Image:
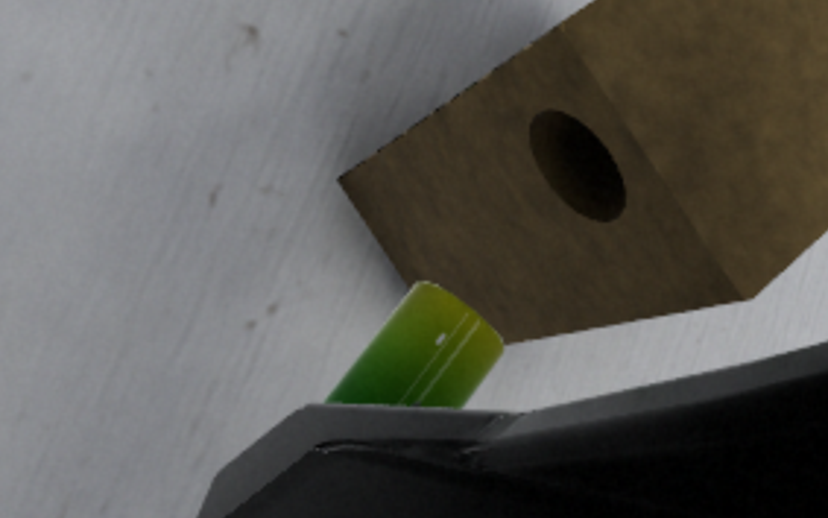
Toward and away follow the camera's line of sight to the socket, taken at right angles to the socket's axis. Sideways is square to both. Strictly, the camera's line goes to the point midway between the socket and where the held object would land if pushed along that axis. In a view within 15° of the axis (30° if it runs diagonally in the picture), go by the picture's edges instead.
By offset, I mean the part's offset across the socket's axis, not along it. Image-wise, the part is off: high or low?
Low
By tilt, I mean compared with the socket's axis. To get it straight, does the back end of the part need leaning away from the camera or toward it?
Toward the camera
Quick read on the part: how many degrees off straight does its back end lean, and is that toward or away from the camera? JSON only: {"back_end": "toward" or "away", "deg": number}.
{"back_end": "away", "deg": 11}
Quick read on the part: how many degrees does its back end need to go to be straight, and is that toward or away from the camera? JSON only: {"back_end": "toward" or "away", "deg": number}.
{"back_end": "toward", "deg": 11}
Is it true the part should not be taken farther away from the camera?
No
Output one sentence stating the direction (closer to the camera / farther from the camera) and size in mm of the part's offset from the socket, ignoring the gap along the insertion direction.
The part is 1.3 mm closer to the camera.
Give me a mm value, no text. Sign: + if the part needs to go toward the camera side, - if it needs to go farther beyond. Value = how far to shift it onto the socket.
-1.3
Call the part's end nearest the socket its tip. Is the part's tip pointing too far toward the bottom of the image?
No
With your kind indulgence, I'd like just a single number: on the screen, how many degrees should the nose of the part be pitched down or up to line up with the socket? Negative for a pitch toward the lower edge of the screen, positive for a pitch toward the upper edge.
-14°
